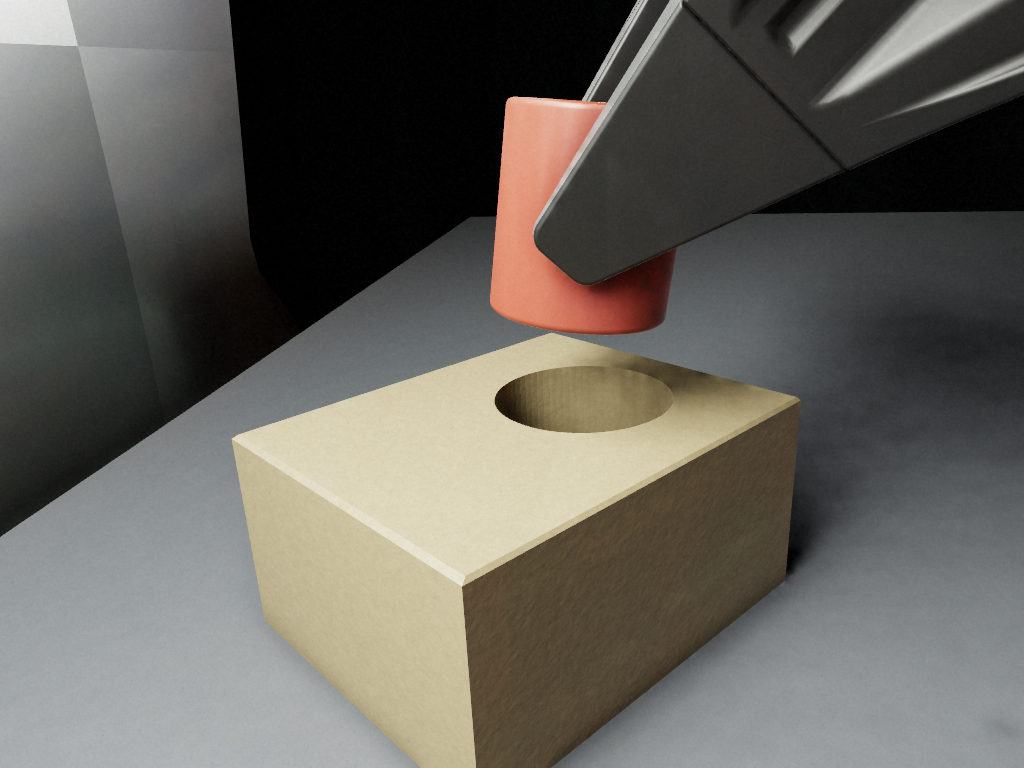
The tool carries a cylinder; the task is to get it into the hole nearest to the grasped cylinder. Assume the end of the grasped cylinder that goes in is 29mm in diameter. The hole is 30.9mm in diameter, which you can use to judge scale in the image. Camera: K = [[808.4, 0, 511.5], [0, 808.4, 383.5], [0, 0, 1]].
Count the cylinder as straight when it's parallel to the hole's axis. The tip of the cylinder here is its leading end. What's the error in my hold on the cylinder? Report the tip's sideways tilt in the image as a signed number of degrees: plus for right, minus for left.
-7°

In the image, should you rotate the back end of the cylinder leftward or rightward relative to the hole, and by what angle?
Leftward, 7°

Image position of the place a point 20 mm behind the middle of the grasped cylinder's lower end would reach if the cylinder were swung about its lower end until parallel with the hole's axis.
x=575, y=187

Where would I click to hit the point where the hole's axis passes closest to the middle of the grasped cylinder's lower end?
x=582, y=307

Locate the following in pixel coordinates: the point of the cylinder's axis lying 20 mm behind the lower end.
x=589, y=186

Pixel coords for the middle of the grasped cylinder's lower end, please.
x=577, y=312

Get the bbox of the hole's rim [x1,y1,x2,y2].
[494, 366, 673, 433]

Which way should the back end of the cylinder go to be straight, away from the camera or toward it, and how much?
Toward the camera, 2 degrees.

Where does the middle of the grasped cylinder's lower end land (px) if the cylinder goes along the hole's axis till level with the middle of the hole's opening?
x=578, y=402

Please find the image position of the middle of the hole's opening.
x=583, y=396

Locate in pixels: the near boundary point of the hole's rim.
x=584, y=433

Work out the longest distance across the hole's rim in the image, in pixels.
179 px

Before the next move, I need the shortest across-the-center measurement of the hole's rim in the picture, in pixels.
67 px

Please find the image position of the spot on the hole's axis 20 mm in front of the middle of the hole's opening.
x=581, y=282

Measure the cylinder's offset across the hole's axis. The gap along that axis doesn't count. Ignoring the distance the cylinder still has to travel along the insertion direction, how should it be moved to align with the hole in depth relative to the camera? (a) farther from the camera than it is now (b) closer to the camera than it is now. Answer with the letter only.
a

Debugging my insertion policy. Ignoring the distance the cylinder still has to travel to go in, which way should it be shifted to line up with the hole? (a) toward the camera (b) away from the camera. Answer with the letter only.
b
